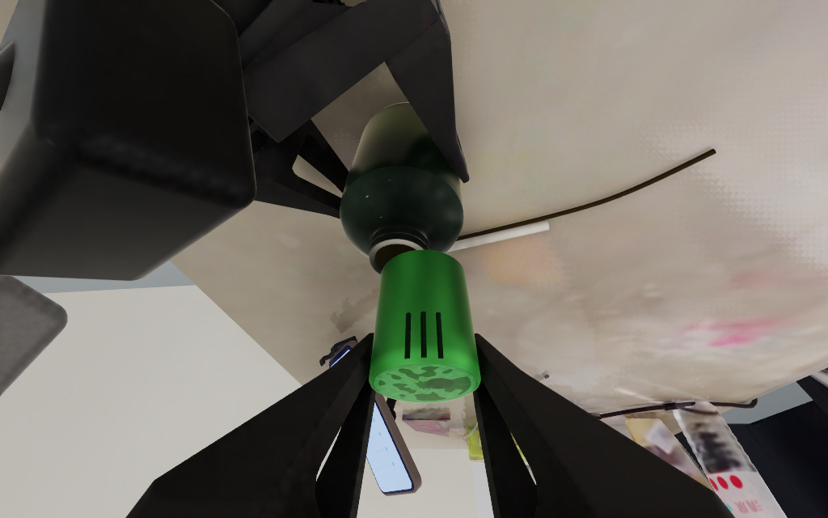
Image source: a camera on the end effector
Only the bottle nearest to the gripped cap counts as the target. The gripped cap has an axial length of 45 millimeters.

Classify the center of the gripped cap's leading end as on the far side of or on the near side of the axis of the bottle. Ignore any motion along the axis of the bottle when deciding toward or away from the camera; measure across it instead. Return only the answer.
far side
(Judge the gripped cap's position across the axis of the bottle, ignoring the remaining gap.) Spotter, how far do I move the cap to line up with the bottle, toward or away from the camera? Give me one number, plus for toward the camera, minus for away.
+6.2 mm
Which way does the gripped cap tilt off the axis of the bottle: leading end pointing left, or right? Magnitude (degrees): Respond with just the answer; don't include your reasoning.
1° left
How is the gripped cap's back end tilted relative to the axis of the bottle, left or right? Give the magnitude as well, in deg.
1° right
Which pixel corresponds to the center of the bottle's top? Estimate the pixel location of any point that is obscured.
x=398, y=262
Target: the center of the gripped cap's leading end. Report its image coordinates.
x=422, y=278
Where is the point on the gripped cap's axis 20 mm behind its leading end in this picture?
x=423, y=318
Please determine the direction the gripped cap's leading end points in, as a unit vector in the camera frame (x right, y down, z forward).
[0.01, -0.72, 0.69]
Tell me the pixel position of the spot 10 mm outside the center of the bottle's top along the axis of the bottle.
x=396, y=280
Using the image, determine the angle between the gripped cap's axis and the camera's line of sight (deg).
50
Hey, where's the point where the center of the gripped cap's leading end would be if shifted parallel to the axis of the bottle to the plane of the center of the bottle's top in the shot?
x=422, y=272
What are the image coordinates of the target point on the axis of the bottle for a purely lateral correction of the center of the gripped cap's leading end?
x=397, y=268
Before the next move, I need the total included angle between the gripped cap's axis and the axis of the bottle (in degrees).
1
